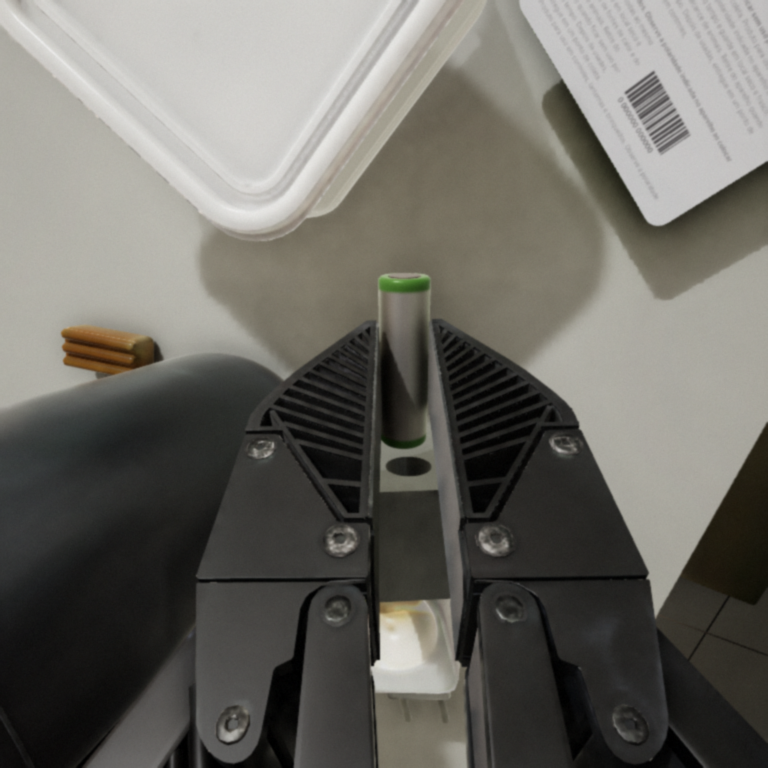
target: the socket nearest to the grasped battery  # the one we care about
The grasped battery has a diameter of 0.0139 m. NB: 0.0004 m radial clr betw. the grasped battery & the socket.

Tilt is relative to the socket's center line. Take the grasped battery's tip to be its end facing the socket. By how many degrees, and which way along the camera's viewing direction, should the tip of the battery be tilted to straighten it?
7° toward the camera
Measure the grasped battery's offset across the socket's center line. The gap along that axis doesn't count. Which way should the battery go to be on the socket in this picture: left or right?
right
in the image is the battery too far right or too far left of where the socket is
too far left
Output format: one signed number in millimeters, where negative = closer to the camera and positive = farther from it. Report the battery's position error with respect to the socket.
-4.7
